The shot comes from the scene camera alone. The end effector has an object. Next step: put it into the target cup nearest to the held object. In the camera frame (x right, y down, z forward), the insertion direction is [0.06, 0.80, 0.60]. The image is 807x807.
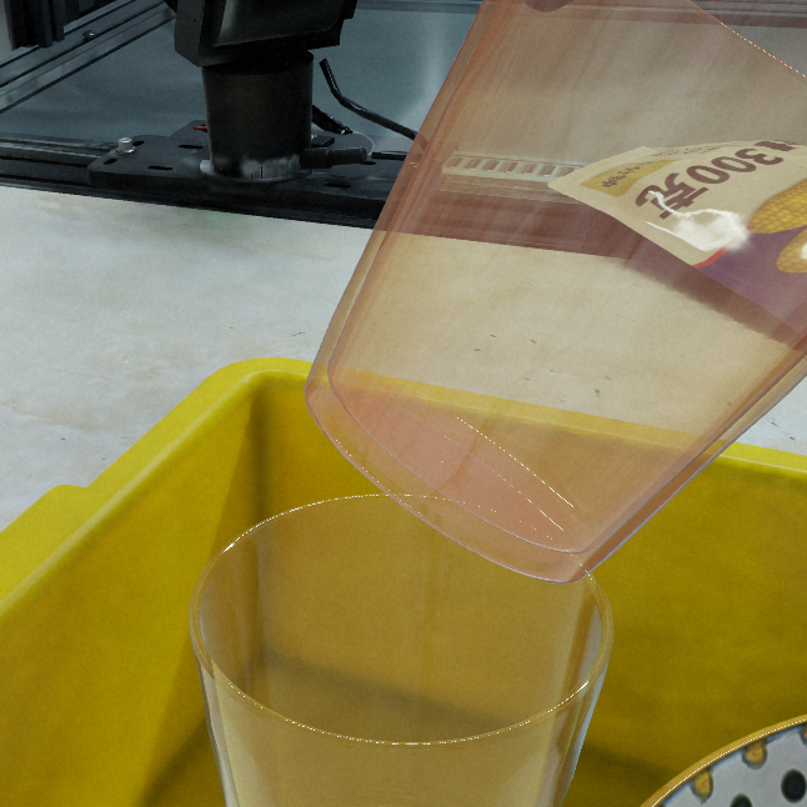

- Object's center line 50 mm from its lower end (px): (612, 244)
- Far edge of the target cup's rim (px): (404, 496)
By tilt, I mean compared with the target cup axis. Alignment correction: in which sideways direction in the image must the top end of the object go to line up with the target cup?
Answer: Left
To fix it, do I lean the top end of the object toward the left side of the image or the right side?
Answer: Left side
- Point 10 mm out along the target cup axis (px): (398, 563)
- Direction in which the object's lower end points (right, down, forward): [-0.50, 0.76, 0.42]
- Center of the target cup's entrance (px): (396, 603)
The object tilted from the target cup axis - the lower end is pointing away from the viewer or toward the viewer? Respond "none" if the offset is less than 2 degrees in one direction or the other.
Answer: Toward
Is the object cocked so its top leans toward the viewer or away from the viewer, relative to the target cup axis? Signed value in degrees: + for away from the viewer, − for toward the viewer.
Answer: 14
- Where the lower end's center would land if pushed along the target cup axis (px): (433, 610)
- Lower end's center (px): (441, 480)
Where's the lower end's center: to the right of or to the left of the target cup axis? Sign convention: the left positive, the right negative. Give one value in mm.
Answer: -7.3
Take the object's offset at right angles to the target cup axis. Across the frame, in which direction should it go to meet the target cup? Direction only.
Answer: left
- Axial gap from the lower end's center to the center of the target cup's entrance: 30.2 mm
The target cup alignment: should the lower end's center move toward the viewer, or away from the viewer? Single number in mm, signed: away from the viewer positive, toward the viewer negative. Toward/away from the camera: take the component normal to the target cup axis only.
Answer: 1.4
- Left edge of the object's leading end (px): (300, 391)
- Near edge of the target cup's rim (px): (386, 740)
